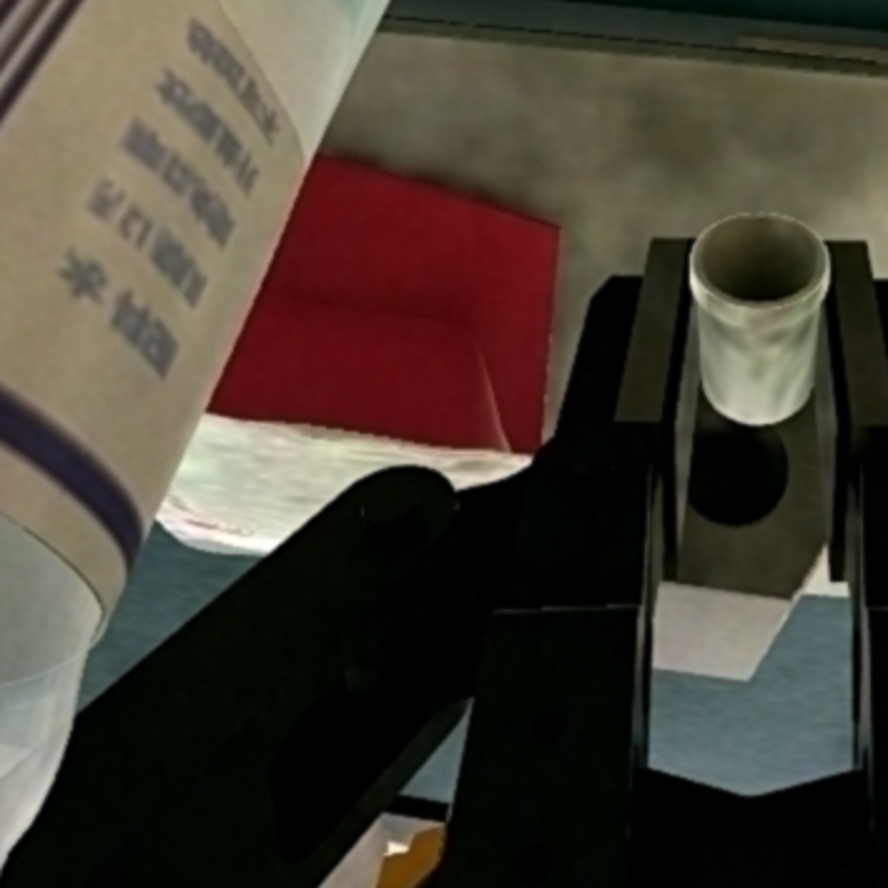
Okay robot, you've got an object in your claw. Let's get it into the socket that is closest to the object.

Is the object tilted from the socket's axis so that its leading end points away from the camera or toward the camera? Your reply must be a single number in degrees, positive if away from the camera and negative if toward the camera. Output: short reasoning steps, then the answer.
Leading end at (757, 384)
20 mm back along its center line: (759, 269)
If it were straight, that would be at (784, 307)
The difference has a component of 30.8 px away from the camera
At about 7.3 px/mm, that's 30.8 / 7.3 = 4.2 mm
Its back end leans asin(4.2 / 20) = 12° that way, so its leading end points toward the camera
=> -12
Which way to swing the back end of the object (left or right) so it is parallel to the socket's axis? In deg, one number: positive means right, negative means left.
13
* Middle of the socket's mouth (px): (732, 464)
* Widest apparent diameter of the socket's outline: 119 px
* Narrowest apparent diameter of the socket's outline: 112 px
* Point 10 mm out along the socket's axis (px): (742, 435)
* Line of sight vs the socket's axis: 24°
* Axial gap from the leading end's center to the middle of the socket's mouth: 25.2 mm
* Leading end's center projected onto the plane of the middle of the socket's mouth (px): (729, 464)
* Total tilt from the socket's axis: 18°
